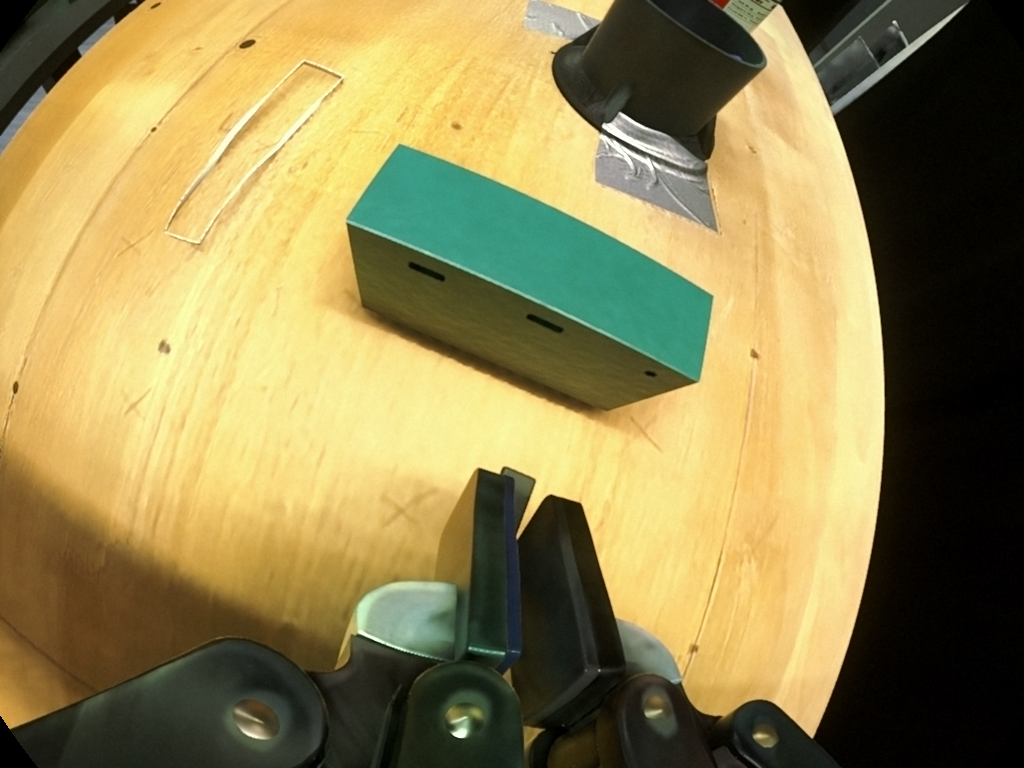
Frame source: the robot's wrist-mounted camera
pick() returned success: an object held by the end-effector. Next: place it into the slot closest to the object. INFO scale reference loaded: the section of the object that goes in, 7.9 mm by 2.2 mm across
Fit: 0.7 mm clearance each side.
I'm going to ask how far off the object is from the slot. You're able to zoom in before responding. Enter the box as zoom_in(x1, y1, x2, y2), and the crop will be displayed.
zoom_in(410, 270, 690, 550)
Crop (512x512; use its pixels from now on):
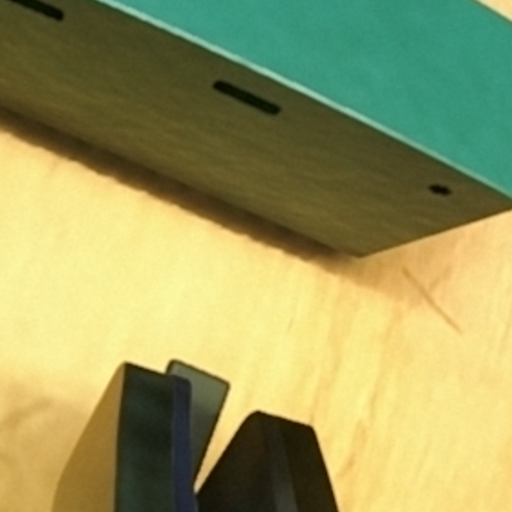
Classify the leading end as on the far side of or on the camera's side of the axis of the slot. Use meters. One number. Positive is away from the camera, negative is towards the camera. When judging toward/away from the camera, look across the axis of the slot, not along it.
-0.0023
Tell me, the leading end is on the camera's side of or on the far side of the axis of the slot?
Camera's side
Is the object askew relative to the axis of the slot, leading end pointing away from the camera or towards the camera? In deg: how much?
Away, 1 degree
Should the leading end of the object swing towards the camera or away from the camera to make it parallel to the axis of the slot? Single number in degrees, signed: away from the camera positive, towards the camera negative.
-1
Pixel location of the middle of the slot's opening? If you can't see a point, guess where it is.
[246, 97]
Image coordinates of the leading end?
[201, 369]
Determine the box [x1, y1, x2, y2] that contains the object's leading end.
[169, 356, 232, 381]
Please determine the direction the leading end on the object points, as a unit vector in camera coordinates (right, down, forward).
[0.34, -0.89, 0.29]
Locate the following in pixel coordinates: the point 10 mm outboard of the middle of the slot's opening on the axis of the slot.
[222, 166]
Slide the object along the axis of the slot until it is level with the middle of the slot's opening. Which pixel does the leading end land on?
[292, 105]
